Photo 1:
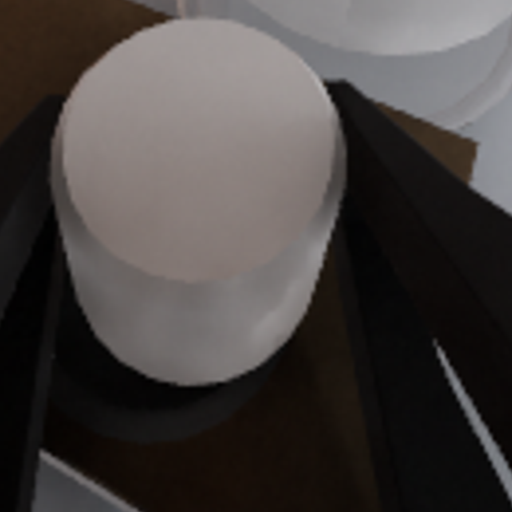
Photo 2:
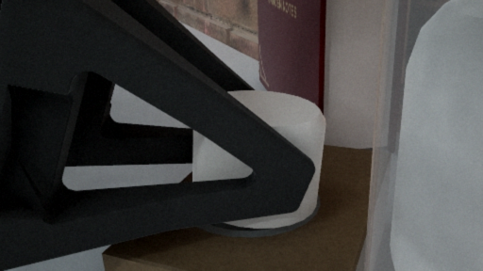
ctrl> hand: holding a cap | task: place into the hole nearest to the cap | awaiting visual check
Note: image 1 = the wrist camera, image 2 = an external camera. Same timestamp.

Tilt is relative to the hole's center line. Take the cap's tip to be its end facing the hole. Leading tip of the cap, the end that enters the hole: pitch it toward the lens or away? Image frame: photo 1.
Away
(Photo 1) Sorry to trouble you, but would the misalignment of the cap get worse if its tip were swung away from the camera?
No
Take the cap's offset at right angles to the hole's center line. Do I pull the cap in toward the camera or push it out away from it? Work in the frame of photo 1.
Pull it in toward the camera, 2 mm.
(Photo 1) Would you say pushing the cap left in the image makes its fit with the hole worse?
No
